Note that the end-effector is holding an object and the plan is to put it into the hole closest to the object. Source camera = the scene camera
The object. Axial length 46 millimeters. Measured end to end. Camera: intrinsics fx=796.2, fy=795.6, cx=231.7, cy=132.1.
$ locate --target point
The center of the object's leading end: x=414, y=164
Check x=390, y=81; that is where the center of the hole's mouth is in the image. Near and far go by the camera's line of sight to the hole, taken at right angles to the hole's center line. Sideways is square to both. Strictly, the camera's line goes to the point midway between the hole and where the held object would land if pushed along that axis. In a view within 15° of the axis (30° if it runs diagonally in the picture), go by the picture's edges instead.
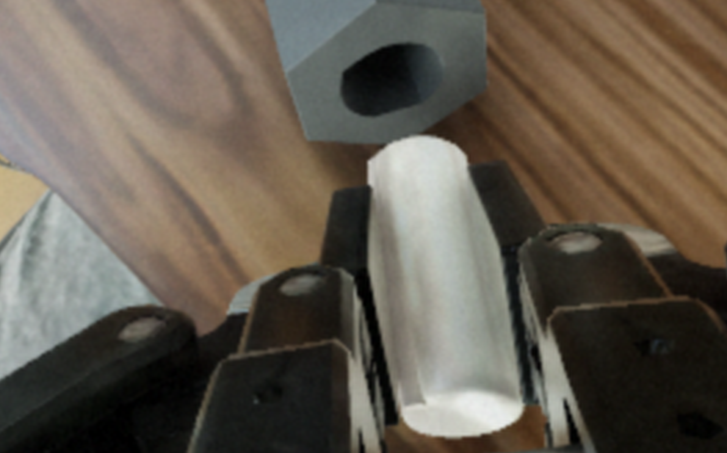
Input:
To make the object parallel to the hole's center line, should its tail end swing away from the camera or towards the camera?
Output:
Away
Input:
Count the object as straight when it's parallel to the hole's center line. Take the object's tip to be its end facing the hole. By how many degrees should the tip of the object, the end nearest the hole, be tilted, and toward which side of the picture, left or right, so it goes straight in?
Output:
8° to the left
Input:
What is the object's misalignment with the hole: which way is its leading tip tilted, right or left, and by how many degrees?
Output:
Right, 8 degrees
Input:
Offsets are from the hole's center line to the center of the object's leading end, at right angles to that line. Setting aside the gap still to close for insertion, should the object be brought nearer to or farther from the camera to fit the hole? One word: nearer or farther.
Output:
nearer
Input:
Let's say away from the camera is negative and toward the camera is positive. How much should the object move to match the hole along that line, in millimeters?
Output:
+10.2 mm
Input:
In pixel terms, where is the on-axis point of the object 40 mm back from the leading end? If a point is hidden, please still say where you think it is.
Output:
x=453, y=377
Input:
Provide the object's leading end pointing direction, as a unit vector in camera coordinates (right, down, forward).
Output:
[0.01, -0.75, 0.66]
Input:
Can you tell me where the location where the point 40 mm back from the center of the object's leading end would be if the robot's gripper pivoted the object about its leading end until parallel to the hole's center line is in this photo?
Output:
x=493, y=377
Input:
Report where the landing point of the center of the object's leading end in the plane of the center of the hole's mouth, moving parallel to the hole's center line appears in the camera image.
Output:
x=396, y=116
